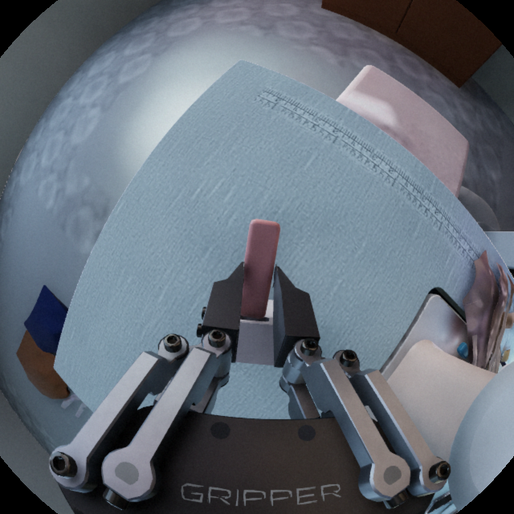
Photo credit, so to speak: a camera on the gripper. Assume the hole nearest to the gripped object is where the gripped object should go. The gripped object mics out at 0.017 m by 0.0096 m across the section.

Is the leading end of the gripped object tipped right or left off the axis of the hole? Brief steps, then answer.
Leading end at (251, 315)
50 mm back along its center line: (264, 233)
If it were straight, that would be at (257, 233)
The difference has a component of 6.8 px right
At about 1.72 px/mm, that's 6.8 / 1.72 = 4.0 mm
Its rear end leans asin(4.0 / 50) = 5° that way, so its leading end points left
Answer: Left
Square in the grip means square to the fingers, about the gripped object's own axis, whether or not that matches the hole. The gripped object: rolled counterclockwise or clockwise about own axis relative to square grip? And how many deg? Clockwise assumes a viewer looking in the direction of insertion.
Clockwise, 5 degrees
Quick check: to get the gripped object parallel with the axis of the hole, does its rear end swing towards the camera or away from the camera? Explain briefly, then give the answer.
If it were straight, the gripped object would be seen about 77° from end-on
It's seen about 64° from end-on
Its rear end leans 77 - 64 = 13° towards the camera, so its leading end points away from the camera
Answer: Away
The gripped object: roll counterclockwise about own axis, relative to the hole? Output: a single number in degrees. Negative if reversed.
2
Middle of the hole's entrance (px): (253, 318)
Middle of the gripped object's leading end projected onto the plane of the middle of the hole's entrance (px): (250, 317)
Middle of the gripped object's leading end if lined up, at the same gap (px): (253, 315)
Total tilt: 13 degrees
